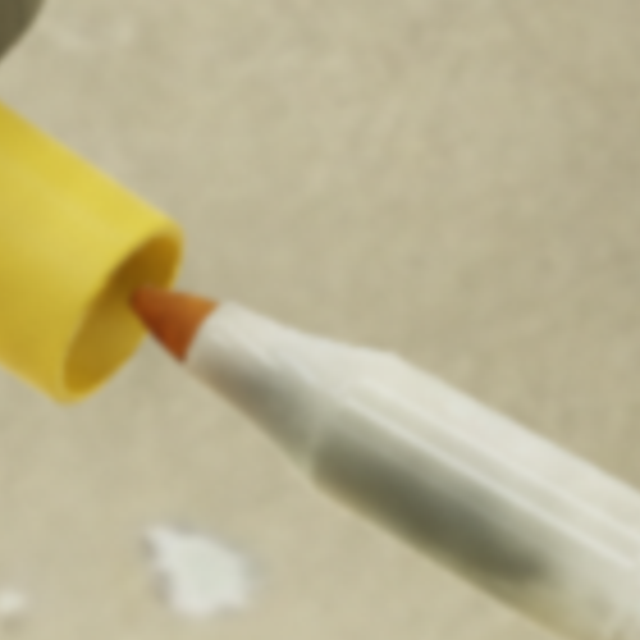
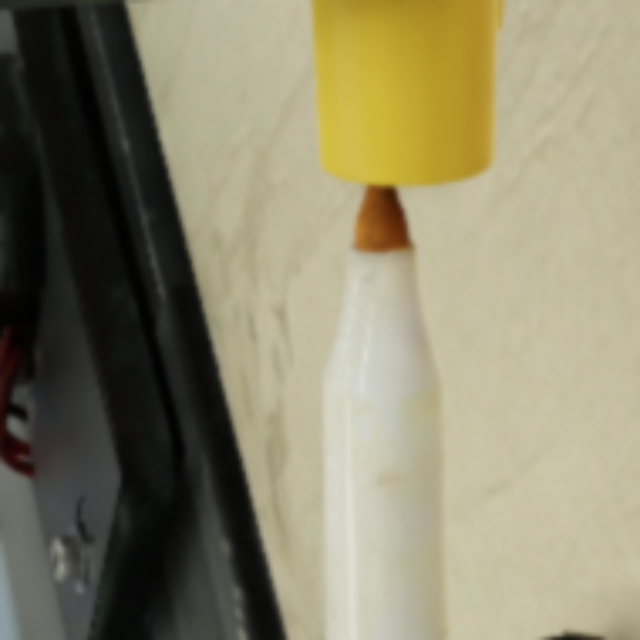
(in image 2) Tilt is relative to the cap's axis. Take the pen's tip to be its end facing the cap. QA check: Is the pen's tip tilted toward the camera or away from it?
The tip is tilted 3° away from the camera.

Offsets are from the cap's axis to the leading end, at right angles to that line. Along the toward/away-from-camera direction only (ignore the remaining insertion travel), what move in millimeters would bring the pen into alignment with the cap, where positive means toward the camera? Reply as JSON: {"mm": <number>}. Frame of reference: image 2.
{"mm": -0.7}

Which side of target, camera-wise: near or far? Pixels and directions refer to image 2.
Near.

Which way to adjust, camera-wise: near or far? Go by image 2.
Far.

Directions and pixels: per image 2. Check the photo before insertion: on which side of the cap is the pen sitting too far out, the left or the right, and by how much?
The left, 1.6 mm

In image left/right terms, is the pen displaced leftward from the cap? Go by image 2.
Yes
